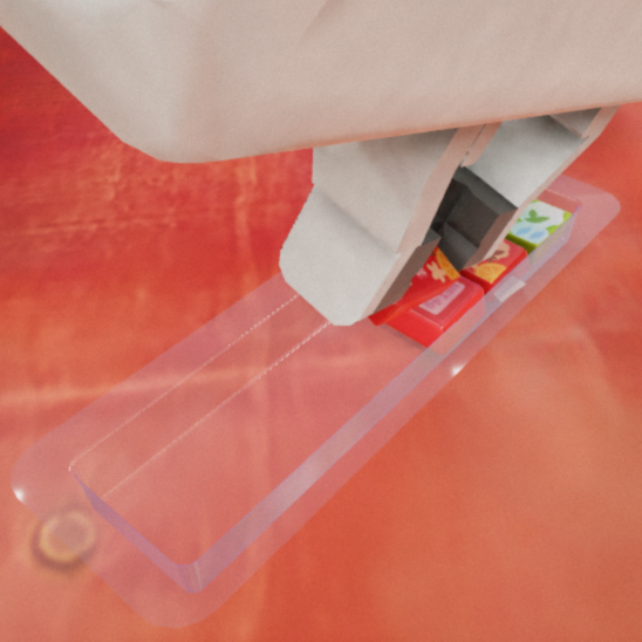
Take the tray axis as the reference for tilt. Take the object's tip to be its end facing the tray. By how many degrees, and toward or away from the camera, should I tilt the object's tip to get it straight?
3 degrees, toward the camera.
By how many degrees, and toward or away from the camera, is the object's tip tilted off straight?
3 degrees, away from the camera.
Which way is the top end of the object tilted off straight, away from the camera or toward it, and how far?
Toward the camera, 3 degrees
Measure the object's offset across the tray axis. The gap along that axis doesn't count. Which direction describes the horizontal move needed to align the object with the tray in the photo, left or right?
Left
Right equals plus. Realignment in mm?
-1.8 mm
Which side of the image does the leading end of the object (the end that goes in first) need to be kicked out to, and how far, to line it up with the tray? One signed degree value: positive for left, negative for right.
-37°
